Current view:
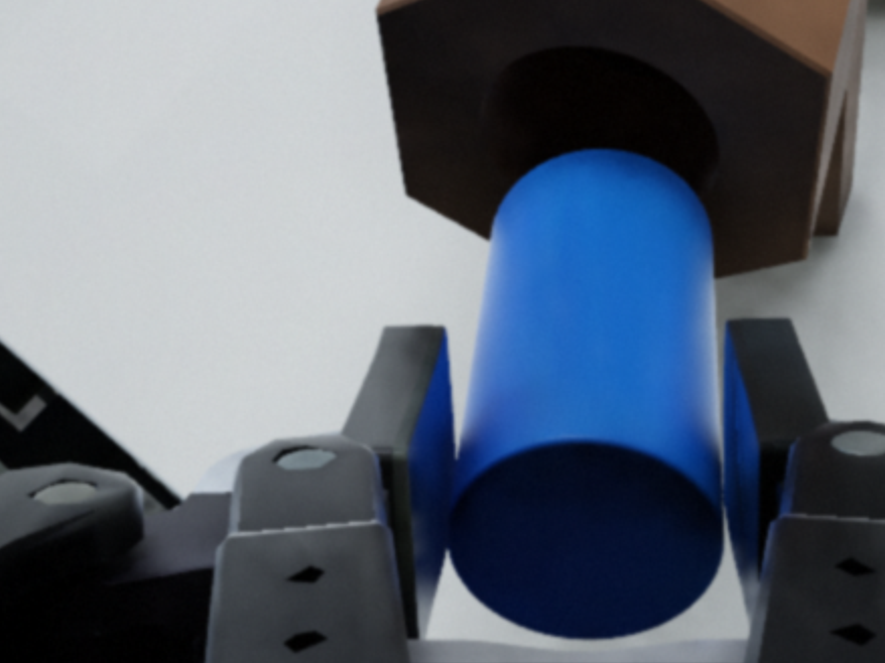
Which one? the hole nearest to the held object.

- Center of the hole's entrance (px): [597, 142]
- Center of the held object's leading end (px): [601, 245]
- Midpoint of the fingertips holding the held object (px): [585, 410]
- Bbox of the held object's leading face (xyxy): [491, 147, 711, 334]
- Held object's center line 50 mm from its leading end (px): [589, 488]
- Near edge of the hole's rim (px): [626, 54]
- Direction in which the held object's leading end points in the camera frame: [0.07, -0.64, 0.76]
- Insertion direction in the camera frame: [0.27, -0.80, 0.53]
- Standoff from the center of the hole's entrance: 8.9 mm
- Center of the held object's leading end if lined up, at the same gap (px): [581, 190]
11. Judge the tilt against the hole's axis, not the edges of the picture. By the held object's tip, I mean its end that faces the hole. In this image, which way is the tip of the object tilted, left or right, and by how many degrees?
Left, 8 degrees
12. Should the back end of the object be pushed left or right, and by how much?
Left, 8°
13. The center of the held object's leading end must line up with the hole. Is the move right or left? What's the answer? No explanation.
Left
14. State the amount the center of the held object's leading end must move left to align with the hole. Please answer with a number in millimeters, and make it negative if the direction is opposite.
4.8
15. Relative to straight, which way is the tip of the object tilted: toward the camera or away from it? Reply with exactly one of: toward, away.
away
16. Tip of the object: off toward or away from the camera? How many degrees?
Away, 18°
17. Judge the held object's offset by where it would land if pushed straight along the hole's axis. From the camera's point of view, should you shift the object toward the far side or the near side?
The near side
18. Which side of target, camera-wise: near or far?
Far.
